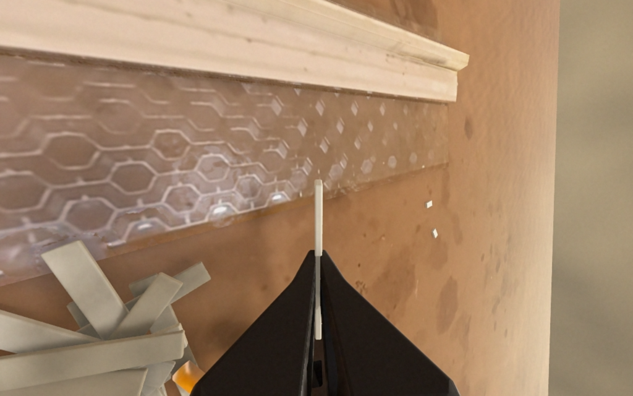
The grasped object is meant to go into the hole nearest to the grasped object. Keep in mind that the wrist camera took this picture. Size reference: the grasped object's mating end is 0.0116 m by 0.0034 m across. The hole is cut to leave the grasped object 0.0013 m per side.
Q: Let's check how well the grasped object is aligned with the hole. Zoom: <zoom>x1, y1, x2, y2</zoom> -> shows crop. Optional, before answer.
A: <zoom>230, 216, 410, 396</zoom>
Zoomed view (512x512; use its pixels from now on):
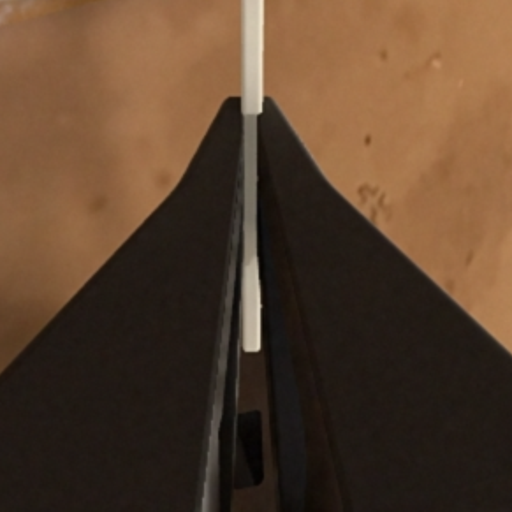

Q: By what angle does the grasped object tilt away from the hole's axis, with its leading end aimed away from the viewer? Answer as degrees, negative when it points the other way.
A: 8.5

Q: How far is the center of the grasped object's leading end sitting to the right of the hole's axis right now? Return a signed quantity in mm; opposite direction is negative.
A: 8

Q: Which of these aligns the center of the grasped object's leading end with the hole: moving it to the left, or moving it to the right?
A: left

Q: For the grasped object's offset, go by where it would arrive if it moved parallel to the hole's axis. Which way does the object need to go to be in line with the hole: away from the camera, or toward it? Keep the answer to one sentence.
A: It needs to go toward the camera.

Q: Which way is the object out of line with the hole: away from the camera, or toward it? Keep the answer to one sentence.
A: It is out of line away from the camera.

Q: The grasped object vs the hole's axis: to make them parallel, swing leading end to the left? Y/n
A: no

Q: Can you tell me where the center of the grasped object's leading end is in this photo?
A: (250, 326)

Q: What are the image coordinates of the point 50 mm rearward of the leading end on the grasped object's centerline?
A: (251, 106)

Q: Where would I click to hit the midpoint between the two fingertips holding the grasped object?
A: (249, 122)

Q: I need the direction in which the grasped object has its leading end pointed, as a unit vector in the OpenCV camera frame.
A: [0.00, 0.95, 0.31]

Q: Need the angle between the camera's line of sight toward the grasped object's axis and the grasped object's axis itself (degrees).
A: 40.3°

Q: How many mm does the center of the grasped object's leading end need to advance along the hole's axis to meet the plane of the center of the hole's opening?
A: 18 mm

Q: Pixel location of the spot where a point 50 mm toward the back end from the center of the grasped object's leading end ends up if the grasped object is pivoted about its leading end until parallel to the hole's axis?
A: (182, 102)

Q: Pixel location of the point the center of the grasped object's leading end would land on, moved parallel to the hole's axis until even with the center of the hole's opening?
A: (272, 397)
